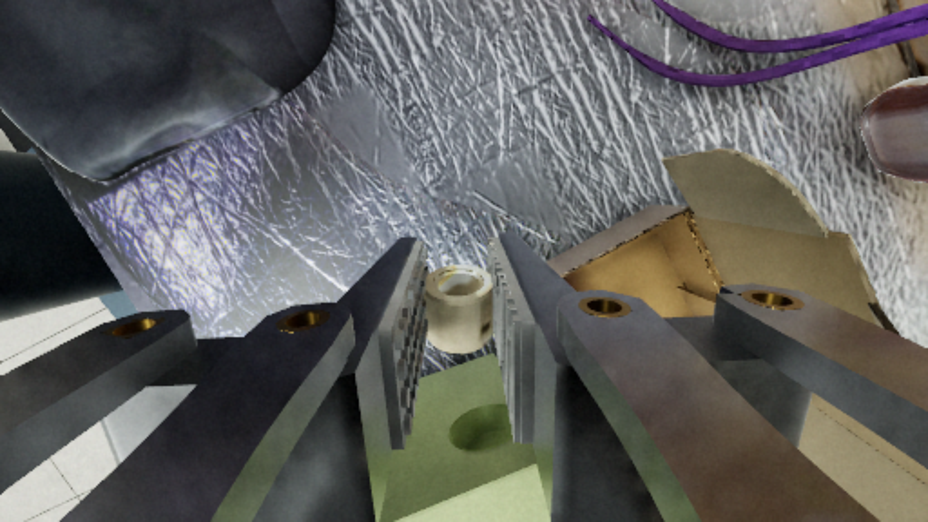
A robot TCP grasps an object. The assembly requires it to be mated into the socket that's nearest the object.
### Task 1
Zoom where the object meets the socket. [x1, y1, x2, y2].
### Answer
[320, 212, 630, 522]
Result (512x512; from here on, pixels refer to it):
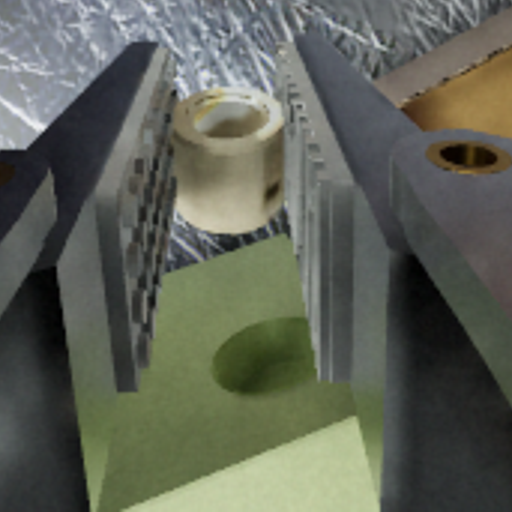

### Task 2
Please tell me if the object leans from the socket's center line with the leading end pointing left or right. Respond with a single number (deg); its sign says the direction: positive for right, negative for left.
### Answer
-10.6

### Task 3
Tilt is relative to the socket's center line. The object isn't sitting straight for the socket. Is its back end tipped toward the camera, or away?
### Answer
Toward

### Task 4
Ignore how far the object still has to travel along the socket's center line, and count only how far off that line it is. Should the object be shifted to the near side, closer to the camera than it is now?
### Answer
No

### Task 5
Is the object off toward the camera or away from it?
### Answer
toward
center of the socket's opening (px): x=271, y=352
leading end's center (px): x=229, y=197
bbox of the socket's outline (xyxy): [210, 316, 333, 395]
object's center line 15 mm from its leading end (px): x=227, y=122
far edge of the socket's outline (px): x=262, y=320
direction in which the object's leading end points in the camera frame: [0.02, 0.87, 0.49]
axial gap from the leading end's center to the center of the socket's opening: 32.3 mm
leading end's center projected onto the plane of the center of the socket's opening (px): x=276, y=367
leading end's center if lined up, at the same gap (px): x=226, y=189
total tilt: 24.4°
